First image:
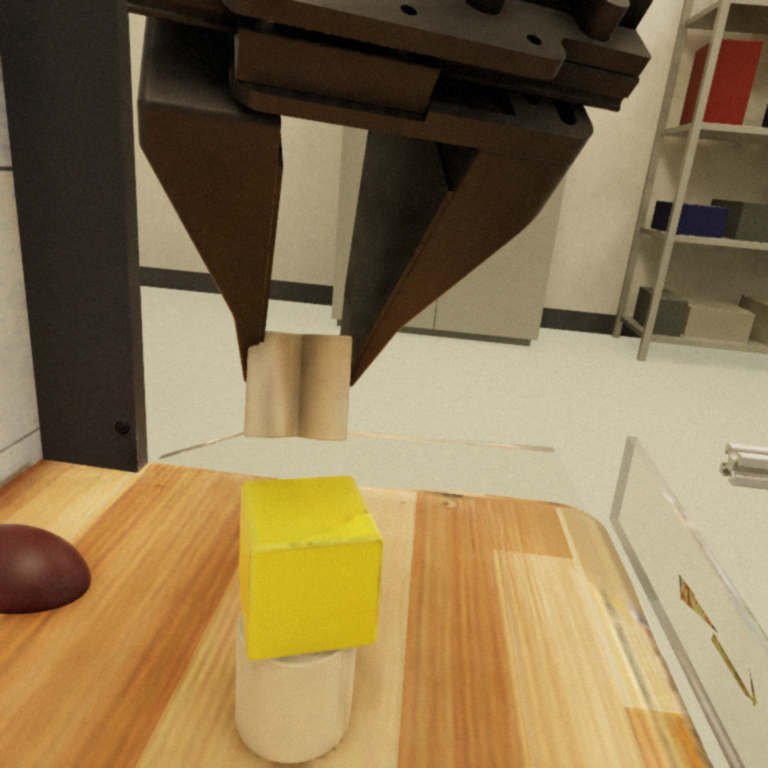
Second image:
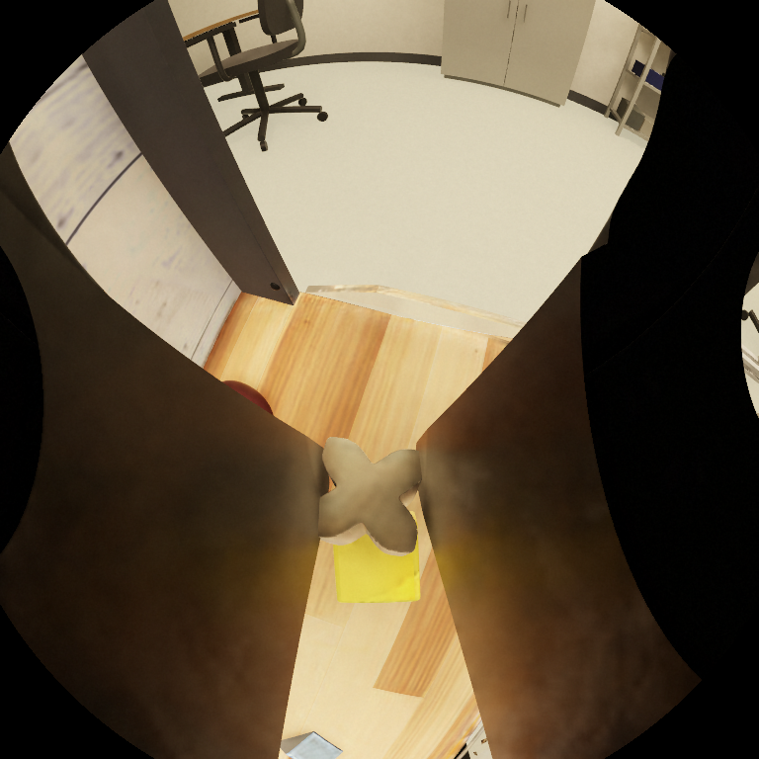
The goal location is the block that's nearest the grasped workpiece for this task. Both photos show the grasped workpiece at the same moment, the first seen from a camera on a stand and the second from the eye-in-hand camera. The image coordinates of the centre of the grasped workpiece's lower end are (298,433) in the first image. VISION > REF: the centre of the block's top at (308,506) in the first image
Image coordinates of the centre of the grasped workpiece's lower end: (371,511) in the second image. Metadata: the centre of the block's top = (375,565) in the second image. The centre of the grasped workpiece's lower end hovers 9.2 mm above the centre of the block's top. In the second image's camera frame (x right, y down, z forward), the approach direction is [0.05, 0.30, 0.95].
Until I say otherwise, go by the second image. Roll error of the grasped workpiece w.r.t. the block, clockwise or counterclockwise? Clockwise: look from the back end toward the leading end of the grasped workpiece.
Clockwise

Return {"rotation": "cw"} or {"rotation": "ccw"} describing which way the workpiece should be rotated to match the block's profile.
{"rotation": "ccw"}

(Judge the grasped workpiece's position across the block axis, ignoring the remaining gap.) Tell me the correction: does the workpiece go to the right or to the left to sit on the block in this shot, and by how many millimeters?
To the right, 1 millimeter

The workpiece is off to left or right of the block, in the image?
Left

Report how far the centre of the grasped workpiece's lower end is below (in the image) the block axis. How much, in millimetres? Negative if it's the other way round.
-20

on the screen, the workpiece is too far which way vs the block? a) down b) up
b

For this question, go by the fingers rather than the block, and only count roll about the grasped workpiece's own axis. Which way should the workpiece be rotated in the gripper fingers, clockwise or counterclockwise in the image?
Counterclockwise

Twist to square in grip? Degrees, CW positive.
-13°

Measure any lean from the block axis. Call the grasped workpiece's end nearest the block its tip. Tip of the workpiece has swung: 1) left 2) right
1

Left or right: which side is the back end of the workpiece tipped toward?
Right

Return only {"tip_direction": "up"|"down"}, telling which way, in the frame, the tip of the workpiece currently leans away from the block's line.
{"tip_direction": "down"}

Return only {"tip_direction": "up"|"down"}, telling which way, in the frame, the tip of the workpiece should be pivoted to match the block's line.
{"tip_direction": "up"}
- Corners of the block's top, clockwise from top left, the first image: (241,479), (353,473), (384,537), (251,549)
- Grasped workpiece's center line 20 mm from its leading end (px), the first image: (302,354)
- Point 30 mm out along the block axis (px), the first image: (315,383)
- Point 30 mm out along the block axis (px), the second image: (367,601)
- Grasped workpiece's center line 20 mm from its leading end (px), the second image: (368,497)
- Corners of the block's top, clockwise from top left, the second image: (331,524), (416,521), (420,601), (336,603)
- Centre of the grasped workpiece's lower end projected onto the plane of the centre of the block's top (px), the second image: (373,507)
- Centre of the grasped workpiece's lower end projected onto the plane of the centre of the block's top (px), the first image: (296,466)

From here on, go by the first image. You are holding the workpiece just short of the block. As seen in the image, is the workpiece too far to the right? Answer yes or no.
No

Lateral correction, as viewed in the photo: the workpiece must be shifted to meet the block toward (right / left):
Right
